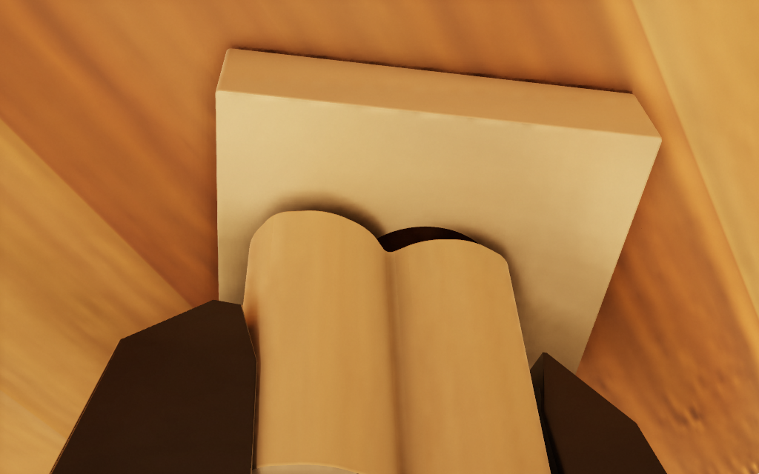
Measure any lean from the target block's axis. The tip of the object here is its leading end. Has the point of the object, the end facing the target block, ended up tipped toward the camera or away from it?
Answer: Toward the camera

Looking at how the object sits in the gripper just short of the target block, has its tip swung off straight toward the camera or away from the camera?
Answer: Its tip has swung 8° toward the camera.

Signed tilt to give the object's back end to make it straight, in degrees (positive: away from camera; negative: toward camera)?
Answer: -8°

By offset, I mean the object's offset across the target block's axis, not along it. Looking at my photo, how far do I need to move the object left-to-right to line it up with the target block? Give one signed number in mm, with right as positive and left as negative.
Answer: +5.9 mm

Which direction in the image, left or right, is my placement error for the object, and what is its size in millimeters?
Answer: Left, 5.9 mm

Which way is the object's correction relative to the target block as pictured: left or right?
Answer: Right

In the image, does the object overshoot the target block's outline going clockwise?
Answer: Yes.
